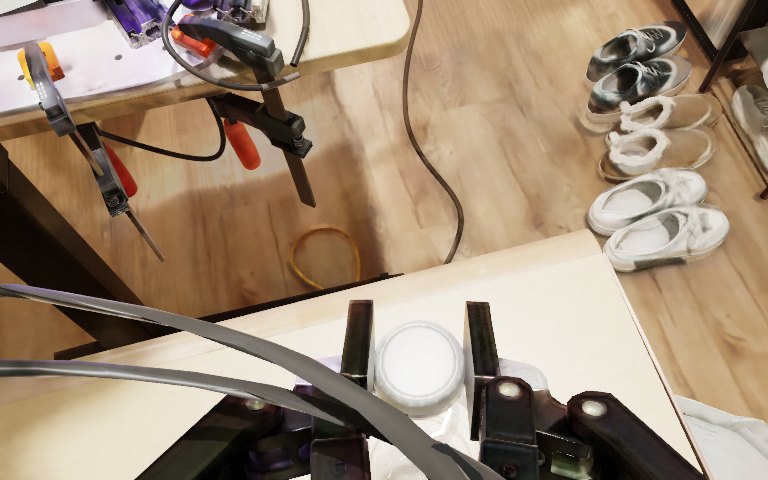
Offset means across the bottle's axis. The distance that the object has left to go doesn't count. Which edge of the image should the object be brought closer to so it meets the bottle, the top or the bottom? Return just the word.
top
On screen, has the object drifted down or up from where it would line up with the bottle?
Down
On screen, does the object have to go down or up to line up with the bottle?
Up
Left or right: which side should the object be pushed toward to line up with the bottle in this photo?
right
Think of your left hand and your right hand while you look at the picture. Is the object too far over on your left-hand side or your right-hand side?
It's too far over on the left-hand side.
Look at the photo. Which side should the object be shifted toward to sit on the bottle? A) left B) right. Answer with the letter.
B
